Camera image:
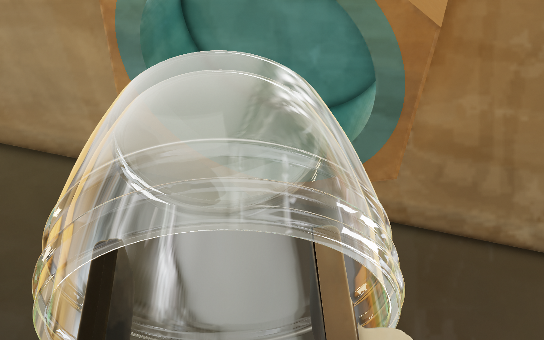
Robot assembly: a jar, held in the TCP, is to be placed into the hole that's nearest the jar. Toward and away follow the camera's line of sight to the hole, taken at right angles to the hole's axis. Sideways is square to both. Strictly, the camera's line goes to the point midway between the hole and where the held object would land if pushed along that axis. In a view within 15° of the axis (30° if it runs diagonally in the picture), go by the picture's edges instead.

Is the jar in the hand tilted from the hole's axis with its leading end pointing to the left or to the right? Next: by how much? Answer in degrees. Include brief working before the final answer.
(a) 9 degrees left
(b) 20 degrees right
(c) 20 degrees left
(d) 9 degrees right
Leading end at [222, 135]
50 mm back along its center line: [221, 277]
If it were straight, that would be at [148, 266]
The difference has a component of 68.3 px to the right
At about 4.05 px/mm, that's 68.3 / 4.05 = 16.9 mm
Its rear end leans asin(16.9 / 50) = 20° that way, so its leading end points to the left
Answer: c
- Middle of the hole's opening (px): [253, 73]
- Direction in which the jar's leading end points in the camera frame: [-0.06, -0.75, 0.66]
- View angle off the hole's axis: 42 degrees
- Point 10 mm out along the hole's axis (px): [243, 92]
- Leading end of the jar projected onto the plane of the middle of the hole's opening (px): [254, 78]
